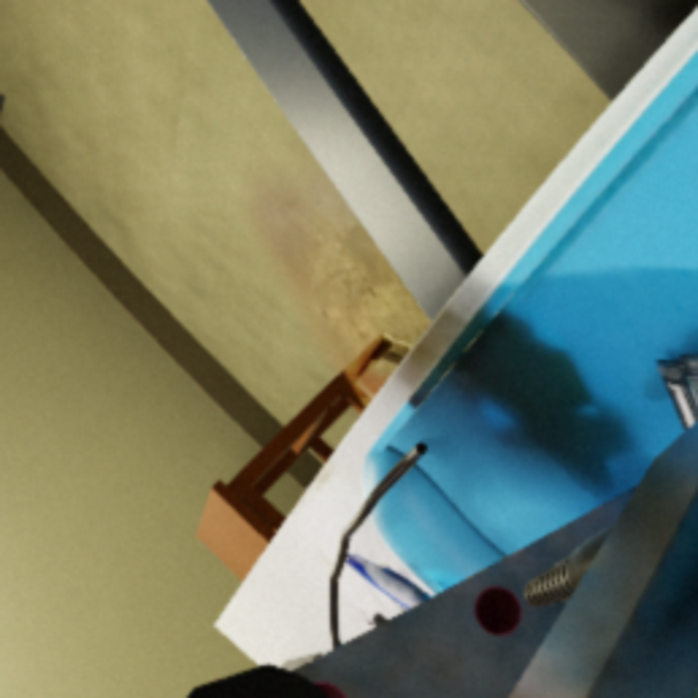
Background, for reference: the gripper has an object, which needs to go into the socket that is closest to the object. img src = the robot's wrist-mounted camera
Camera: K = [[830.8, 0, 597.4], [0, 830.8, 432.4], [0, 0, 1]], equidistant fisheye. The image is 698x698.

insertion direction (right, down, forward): [-0.50, 0.36, 0.79]
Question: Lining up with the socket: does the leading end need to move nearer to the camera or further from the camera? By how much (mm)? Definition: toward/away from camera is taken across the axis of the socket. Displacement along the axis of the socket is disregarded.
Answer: nearer, 2 mm
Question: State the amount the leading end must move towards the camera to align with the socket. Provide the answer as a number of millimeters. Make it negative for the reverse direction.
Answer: +2
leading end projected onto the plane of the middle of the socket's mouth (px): (503, 608)
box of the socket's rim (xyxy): [477, 588, 519, 633]
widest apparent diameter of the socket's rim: 47 px
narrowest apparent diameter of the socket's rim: 42 px
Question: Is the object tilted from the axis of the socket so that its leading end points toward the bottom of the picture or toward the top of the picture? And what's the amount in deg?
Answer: 0°
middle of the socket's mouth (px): (498, 610)
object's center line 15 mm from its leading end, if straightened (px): (564, 581)
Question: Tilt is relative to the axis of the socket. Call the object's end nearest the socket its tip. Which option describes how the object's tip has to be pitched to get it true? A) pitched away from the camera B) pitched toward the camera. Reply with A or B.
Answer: B
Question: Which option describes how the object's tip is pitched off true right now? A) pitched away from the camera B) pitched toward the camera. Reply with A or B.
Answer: A
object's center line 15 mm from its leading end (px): (556, 585)
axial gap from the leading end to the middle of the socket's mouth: 19 mm
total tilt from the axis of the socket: 9°
